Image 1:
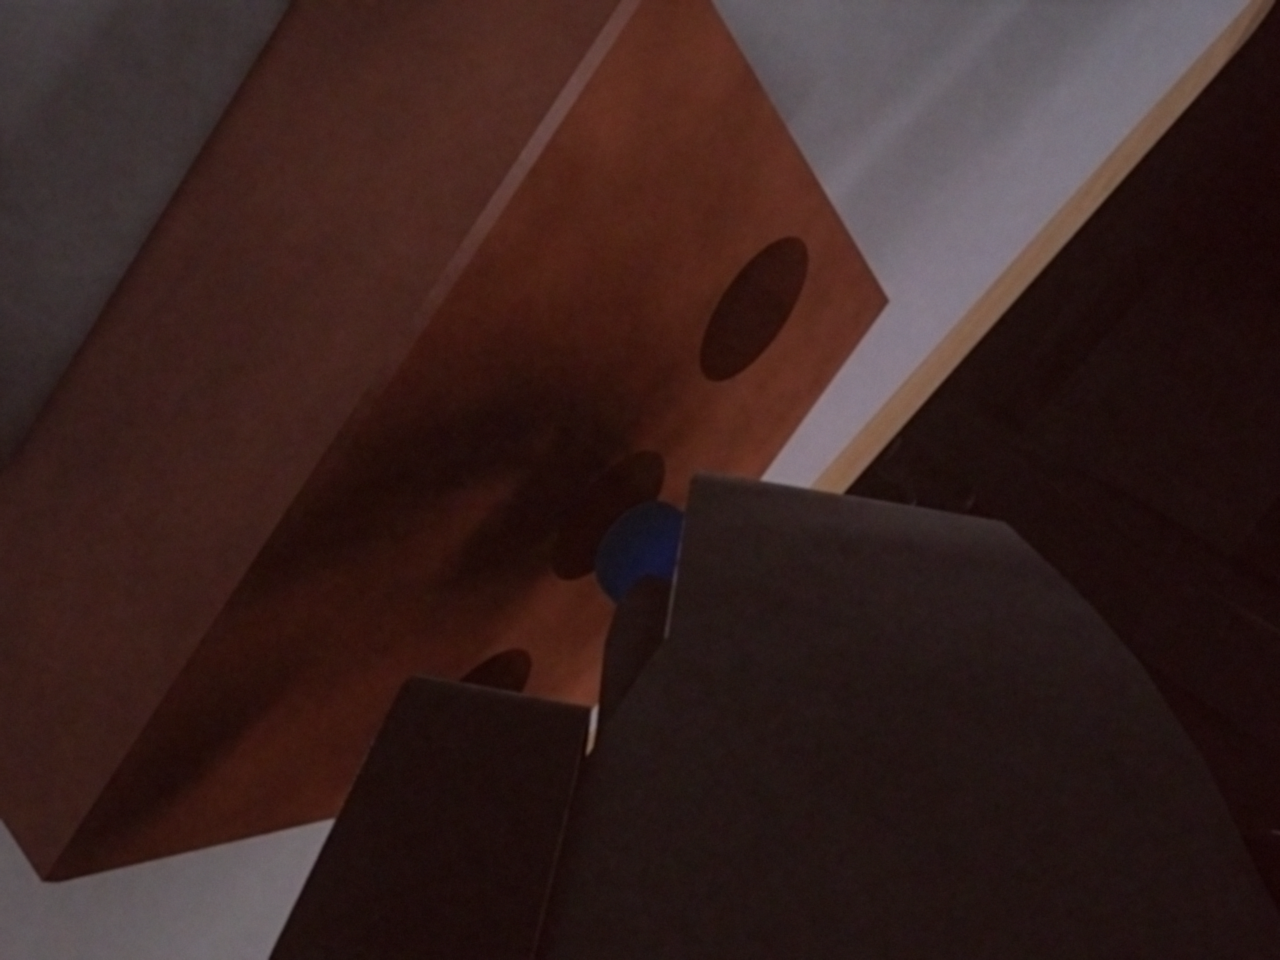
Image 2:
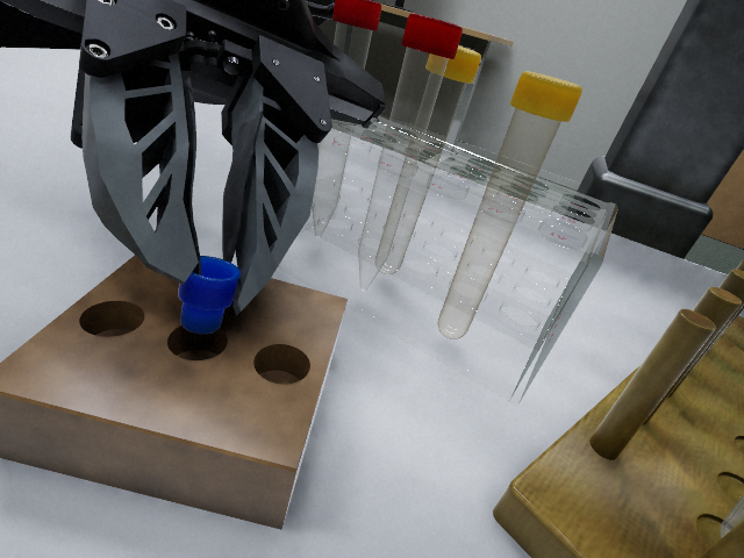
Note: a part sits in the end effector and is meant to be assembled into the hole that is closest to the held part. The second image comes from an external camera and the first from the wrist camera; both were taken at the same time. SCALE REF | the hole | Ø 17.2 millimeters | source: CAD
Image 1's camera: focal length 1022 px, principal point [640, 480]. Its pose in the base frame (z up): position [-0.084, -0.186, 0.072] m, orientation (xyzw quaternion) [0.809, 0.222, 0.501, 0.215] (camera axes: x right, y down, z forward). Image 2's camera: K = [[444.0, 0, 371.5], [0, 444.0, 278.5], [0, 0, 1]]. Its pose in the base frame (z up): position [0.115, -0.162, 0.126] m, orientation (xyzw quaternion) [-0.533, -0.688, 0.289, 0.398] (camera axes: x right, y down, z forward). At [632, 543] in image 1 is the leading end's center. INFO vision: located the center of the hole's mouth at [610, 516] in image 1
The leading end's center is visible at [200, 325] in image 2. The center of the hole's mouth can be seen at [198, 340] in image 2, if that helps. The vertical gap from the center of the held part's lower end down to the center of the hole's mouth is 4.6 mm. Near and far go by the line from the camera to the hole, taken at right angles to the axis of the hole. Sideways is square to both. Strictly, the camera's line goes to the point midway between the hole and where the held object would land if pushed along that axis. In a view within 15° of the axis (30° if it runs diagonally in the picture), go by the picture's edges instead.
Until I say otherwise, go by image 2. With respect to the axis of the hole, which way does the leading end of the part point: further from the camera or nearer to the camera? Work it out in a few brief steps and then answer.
Leading end at [200, 325]
10 mm back along its center line: [205, 296]
If it were straight, that would be at [201, 299]
The difference has a component of 3.2 px further from the camera
At about 2.04 px/mm, that's 3.2 / 2.04 = 1.6 mm
Its rear end leans asin(1.6 / 10) = 9° that way, so its leading end points nearer to the camera
=> nearer

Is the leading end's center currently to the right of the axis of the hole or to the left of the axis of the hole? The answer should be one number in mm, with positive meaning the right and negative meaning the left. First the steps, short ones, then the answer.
Leading end at [200, 325], hole at [198, 340]
Gap along the axis ≈ 4.6 mm
Pushed straight in, it lands at [199, 336]
Its miss has a component of 1.1 px to the right
Scale that way ≈ 3.48 px/mm
Offset = 1.1 / 3.48 = 0.3 mm
=> +0.3

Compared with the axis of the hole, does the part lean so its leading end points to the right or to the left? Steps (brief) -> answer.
Leading end at [200, 325]
10 mm back along its center line: [205, 296]
If it were straight, that would be at [201, 299]
The difference has a component of 4.3 px to the right
At about 3.63 px/mm, that's 4.3 / 3.63 = 1.2 mm
Its rear end leans asin(1.2 / 10) = 7° that way, so its leading end points to the left
=> left

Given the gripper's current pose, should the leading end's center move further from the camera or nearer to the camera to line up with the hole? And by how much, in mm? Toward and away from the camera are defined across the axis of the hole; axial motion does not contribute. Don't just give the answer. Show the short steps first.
Image 2: leading end at [200, 325], hole at [198, 340]
Image 1: leading end at [632, 543], hole at [610, 516]
Let g be the gap along the axis, d the offset away from image 2's camera, and s the offset to the right in image 2
s ≈ 0.3 mm
In image 2 it looks 4.6 mm out along the axis: 0.74 g + 0.67 d = 4.6
In image 1 it looks 3.6 mm out along the axis: 0.91 g - 0.34 d - 0.23 s = 3.6
Solving: g = 4.7 mm, d = 1.7 mm
=> 1.7 mm nearer
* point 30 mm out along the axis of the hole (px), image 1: [830, 699]
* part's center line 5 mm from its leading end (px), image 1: [664, 569]
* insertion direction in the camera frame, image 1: [-0.71, -0.57, 0.41]
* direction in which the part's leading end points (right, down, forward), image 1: [-0.65, -0.49, 0.58]
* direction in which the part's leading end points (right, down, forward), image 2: [-0.30, 0.89, 0.34]
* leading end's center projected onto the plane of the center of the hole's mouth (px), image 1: [601, 517]

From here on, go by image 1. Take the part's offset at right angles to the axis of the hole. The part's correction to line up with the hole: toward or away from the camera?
Away

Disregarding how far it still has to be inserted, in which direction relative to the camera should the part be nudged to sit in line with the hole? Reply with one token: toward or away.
away
